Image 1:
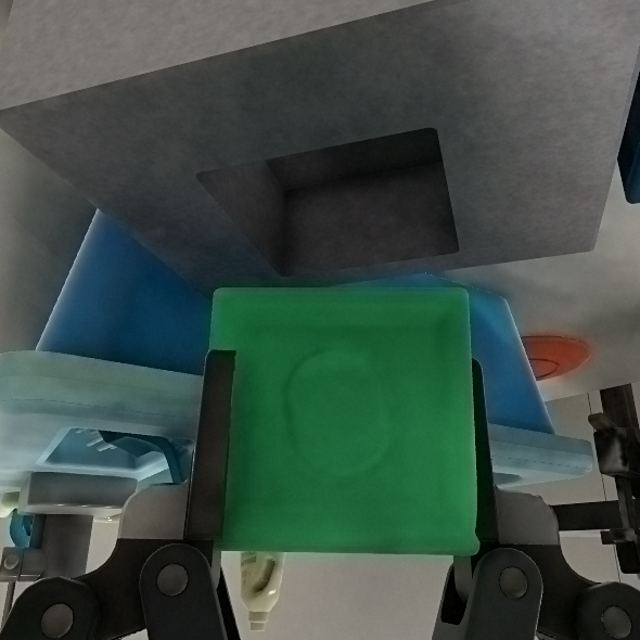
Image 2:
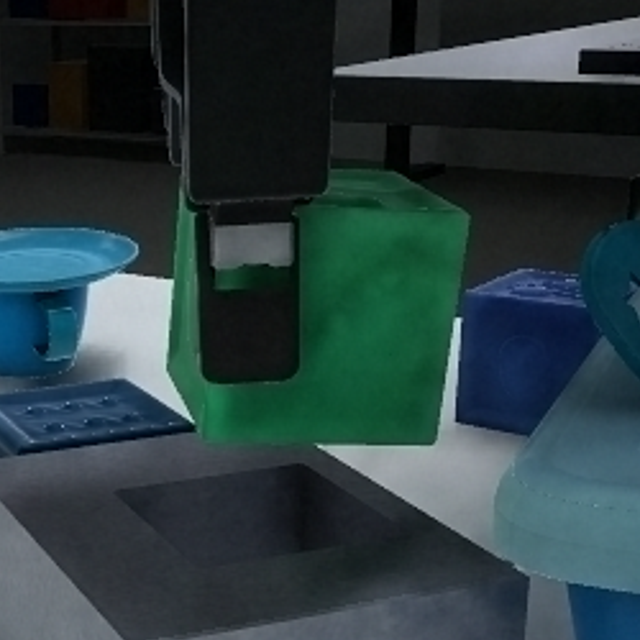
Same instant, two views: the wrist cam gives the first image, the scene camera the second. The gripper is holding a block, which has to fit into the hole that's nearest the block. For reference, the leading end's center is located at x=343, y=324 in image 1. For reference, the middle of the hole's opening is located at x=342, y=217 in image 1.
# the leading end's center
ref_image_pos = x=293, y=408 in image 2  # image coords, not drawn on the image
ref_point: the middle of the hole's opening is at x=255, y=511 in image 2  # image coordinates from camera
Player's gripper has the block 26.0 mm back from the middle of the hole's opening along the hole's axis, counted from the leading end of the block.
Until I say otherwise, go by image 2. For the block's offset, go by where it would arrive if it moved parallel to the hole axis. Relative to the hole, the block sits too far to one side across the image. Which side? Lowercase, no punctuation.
right

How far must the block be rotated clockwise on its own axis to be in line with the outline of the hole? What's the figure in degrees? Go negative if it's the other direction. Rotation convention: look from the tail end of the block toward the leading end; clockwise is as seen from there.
-13.7

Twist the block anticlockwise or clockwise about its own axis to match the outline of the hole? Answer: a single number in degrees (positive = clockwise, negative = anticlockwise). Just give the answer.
-13.7

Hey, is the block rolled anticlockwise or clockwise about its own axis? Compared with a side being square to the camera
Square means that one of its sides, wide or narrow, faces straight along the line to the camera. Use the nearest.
anticlockwise

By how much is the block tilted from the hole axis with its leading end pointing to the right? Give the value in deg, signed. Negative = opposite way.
-4.4

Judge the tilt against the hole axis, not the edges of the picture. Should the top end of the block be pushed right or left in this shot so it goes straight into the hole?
Left.

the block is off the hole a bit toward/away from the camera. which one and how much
away, 1.9 mm
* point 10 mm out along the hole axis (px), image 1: x=342, y=252
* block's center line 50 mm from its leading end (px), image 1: x=340, y=529
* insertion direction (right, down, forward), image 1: [-0.01, -0.94, 0.35]
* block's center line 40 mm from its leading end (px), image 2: x=310, y=244
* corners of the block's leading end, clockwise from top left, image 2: x=164, y=372, x=370, y=376, x=438, y=448, x=202, y=445
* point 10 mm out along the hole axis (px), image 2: x=255, y=473
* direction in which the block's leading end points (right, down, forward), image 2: [-0.05, 0.94, 0.35]
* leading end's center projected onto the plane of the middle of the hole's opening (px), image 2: x=290, y=509
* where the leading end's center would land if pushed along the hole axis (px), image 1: x=343, y=235

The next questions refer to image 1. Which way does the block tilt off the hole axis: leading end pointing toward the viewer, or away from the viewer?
toward

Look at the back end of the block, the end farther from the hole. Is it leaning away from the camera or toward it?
Away
